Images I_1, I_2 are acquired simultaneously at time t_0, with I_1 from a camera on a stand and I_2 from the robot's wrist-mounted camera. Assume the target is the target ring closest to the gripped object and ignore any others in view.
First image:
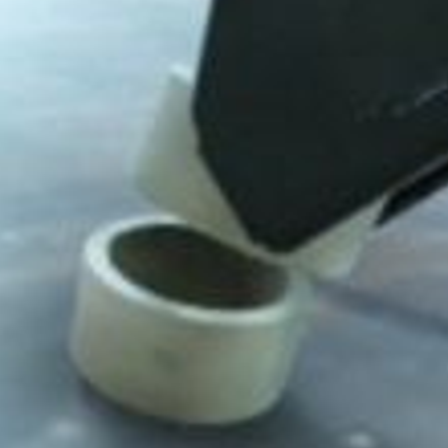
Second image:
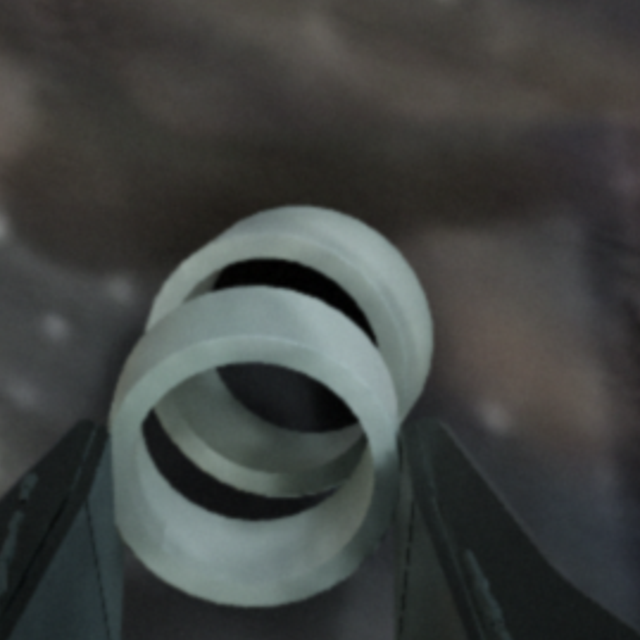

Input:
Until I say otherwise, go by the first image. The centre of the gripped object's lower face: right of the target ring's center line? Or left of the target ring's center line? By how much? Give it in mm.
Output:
Right, 2 mm
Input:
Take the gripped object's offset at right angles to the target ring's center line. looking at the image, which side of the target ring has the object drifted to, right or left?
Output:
right
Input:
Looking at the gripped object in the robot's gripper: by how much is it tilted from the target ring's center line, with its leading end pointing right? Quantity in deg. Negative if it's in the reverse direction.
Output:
-11
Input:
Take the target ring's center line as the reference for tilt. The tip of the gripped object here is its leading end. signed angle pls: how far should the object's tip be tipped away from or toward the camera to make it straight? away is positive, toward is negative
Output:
+11°
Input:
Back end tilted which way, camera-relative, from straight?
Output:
Away from the camera.
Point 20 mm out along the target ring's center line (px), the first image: (251, 40)
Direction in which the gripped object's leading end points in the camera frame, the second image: [-0.02, -0.32, 0.95]
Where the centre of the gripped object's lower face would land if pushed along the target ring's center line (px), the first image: (223, 273)
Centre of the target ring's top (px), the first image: (199, 264)
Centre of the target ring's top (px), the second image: (272, 367)
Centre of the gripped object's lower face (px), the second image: (256, 417)
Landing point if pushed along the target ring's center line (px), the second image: (273, 398)
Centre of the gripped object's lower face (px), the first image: (236, 221)
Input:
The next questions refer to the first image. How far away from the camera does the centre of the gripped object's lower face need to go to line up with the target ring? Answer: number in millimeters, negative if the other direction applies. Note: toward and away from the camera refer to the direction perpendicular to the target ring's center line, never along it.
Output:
1
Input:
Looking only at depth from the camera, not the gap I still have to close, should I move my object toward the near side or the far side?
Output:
Toward the far side.
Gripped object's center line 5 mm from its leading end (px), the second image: (253, 446)
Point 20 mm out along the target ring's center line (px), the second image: (194, 446)
